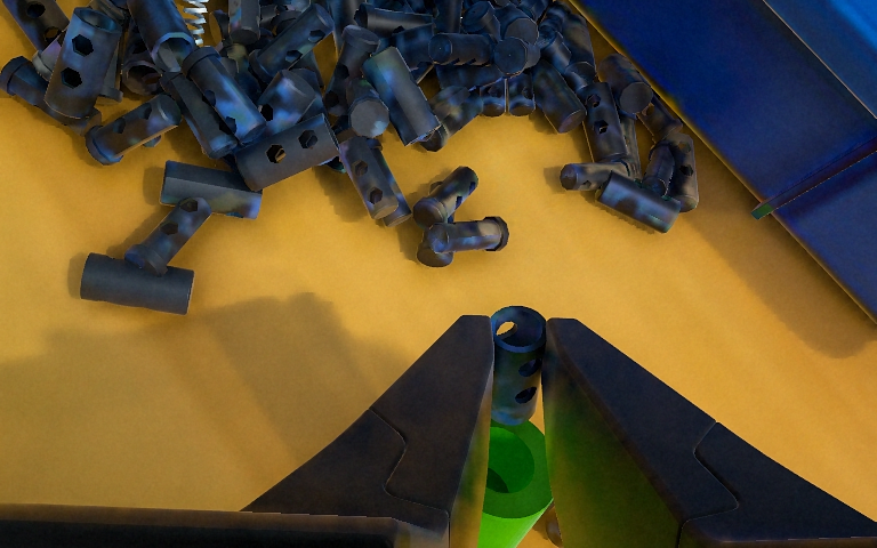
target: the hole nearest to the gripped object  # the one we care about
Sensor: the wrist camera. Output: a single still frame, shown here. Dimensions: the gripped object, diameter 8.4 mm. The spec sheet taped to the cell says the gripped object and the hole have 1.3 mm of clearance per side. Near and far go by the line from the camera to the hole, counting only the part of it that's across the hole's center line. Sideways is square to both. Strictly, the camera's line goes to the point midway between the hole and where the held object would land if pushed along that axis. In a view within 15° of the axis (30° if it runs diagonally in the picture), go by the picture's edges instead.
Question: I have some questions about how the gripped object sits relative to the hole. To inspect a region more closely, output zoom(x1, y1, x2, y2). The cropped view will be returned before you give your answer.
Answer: zoom(370, 240, 670, 540)
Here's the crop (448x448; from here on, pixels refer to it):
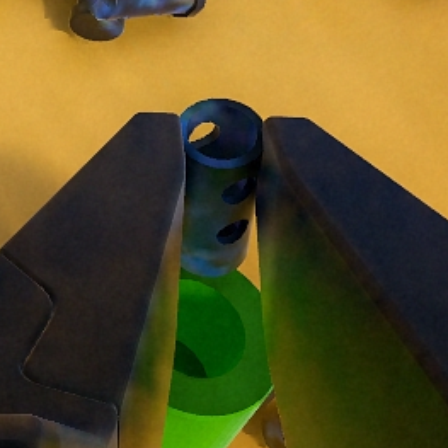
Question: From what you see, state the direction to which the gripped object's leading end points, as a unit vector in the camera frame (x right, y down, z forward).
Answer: [-0.01, 0.70, 0.72]
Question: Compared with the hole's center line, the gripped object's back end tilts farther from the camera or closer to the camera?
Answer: closer
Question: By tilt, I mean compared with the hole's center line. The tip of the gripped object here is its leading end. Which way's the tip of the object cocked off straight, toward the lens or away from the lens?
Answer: Away
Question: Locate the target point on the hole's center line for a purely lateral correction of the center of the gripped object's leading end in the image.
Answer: (202, 314)
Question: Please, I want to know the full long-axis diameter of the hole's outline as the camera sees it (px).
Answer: 113
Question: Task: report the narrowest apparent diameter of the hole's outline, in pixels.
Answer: 88
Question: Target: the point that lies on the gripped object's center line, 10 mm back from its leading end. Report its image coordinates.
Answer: (214, 185)
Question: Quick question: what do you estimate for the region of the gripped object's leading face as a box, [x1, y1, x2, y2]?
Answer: [167, 211, 247, 278]
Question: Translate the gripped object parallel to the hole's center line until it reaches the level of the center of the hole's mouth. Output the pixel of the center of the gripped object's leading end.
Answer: (199, 257)
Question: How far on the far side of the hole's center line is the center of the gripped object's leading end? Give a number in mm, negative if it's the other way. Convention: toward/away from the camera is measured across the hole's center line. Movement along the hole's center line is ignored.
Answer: 8.0
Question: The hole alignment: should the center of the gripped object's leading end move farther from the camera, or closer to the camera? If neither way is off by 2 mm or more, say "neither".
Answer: closer
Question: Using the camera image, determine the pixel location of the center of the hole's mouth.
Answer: (193, 327)
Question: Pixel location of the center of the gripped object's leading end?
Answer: (207, 244)
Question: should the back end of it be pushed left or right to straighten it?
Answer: right
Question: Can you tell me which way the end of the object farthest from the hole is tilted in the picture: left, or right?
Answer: Left
